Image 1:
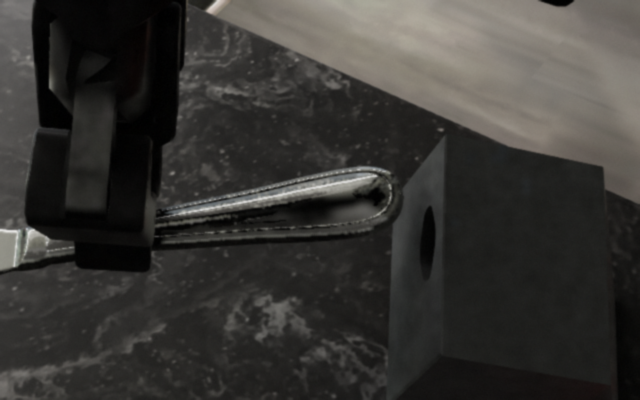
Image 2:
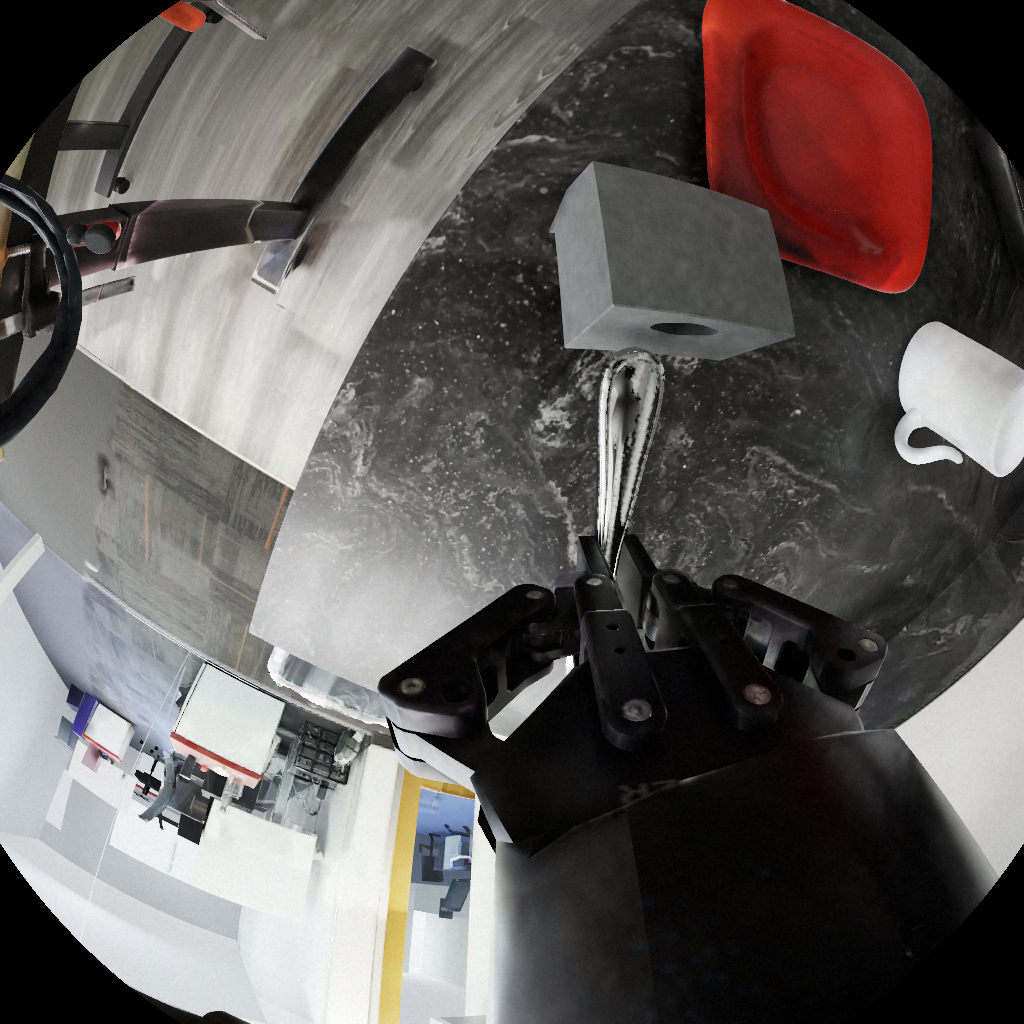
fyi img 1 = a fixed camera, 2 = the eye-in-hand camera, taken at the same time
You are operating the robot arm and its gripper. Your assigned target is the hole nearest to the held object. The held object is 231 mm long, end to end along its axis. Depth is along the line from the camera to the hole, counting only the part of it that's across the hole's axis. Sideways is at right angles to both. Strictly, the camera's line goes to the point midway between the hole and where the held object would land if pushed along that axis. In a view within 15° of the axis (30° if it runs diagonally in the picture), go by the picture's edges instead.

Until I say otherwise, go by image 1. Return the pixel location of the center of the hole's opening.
x=427, y=243
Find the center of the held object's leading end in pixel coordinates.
x=402, y=195
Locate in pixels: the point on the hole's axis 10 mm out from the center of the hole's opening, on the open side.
x=393, y=237
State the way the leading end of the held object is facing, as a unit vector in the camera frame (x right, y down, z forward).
[0.97, -0.14, -0.21]
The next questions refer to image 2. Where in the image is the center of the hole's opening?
x=685, y=329
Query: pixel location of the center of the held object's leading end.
x=635, y=347
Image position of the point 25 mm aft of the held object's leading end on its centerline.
x=627, y=422
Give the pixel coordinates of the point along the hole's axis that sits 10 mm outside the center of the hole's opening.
x=688, y=360
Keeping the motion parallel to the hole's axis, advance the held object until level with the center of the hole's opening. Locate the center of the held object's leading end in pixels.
x=633, y=327
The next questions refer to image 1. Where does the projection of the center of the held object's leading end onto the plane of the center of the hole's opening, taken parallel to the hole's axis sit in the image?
x=423, y=199
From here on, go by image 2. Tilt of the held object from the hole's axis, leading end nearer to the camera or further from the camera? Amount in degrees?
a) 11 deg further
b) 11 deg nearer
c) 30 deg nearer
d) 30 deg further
c
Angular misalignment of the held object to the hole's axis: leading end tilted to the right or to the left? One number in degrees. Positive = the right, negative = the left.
+12
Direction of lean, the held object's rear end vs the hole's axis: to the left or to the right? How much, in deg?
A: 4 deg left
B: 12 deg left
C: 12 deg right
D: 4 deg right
B
